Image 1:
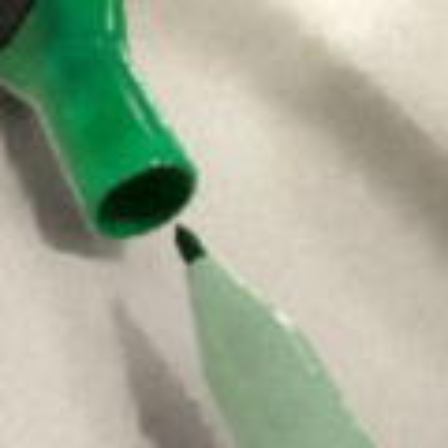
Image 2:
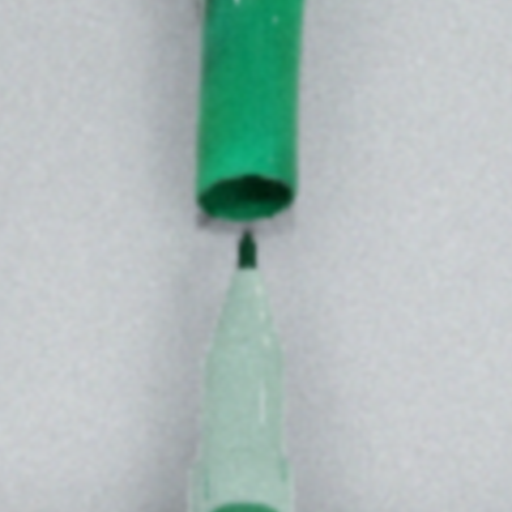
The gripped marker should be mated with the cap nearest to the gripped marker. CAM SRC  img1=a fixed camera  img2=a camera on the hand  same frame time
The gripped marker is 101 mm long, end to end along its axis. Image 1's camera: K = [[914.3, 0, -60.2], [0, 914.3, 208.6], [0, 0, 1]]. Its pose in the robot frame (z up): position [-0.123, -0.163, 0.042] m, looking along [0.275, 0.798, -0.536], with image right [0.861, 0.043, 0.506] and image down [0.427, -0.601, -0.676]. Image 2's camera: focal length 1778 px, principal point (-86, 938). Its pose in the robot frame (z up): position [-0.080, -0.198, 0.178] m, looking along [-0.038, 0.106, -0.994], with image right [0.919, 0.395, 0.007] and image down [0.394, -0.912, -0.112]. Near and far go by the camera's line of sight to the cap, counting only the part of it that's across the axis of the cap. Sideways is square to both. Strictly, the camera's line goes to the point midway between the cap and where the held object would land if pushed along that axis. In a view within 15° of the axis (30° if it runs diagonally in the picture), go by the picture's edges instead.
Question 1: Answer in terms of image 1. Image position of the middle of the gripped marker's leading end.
(175, 220)
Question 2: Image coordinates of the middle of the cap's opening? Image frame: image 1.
(143, 202)
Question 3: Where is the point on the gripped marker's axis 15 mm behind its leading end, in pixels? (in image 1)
(259, 371)
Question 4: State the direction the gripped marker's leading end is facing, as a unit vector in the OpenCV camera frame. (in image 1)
[-0.25, -0.73, 0.63]
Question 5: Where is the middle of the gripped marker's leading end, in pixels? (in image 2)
(247, 225)
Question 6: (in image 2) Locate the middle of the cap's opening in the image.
(245, 198)
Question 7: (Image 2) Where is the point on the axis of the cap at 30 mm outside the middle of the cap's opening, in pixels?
(242, 489)
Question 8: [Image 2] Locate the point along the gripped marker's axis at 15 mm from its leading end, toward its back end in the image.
(244, 371)
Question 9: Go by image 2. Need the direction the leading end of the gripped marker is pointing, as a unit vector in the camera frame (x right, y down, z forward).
[0.04, -1.00, 0.08]
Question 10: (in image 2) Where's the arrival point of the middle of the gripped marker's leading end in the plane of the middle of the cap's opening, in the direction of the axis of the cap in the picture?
(248, 189)
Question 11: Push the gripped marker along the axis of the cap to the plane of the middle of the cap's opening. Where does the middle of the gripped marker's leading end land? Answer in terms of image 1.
(156, 188)
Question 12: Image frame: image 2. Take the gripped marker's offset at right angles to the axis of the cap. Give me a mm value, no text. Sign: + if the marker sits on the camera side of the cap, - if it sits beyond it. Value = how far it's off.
2
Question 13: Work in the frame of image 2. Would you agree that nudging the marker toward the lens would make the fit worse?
Yes
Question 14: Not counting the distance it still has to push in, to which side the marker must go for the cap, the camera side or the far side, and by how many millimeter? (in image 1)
To the far side, 1 mm.
